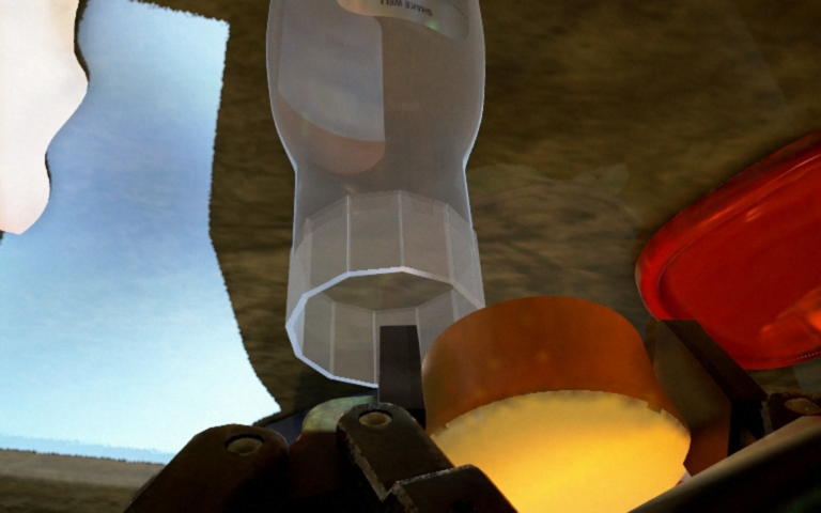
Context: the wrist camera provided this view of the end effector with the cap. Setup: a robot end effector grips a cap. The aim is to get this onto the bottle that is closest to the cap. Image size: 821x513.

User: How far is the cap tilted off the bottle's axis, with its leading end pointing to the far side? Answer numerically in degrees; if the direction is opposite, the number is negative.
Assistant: 3
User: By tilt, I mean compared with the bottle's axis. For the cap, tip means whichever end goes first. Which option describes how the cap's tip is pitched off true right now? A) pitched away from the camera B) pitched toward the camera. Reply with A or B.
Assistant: A
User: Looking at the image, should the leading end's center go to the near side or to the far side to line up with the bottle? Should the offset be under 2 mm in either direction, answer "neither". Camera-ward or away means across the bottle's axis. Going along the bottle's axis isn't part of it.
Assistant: near side
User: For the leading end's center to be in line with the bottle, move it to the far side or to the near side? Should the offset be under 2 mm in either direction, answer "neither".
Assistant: near side
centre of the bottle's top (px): (388, 331)
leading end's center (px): (532, 368)
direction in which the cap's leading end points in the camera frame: [-0.03, -0.72, 0.70]
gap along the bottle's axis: 6.3 mm
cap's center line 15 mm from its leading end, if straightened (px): (542, 434)
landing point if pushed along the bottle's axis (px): (528, 343)
